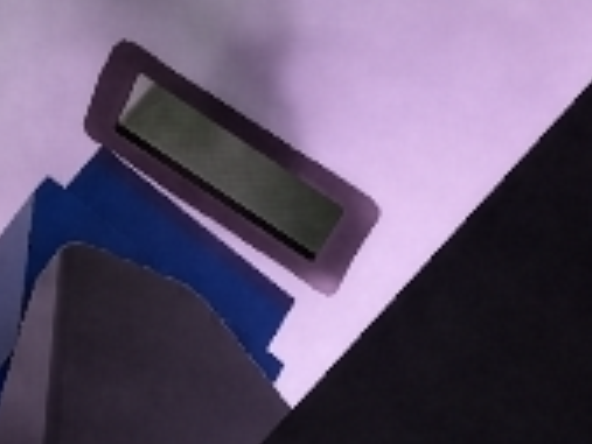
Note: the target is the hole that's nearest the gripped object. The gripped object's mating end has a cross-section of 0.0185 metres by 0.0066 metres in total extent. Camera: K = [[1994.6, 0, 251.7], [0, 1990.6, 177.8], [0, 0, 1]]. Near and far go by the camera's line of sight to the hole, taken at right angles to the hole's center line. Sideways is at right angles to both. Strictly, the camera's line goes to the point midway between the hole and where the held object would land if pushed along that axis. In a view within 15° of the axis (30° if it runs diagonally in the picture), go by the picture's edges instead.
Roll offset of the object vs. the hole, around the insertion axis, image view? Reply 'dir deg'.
cw 9

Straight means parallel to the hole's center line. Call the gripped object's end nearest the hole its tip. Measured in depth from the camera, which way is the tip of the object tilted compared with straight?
Away from the camera

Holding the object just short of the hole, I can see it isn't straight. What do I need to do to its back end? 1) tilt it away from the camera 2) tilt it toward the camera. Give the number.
1

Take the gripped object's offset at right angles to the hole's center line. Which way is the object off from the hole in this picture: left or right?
right

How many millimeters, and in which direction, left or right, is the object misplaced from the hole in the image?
1.0 mm, right

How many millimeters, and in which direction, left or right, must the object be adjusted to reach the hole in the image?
1.0 mm, left
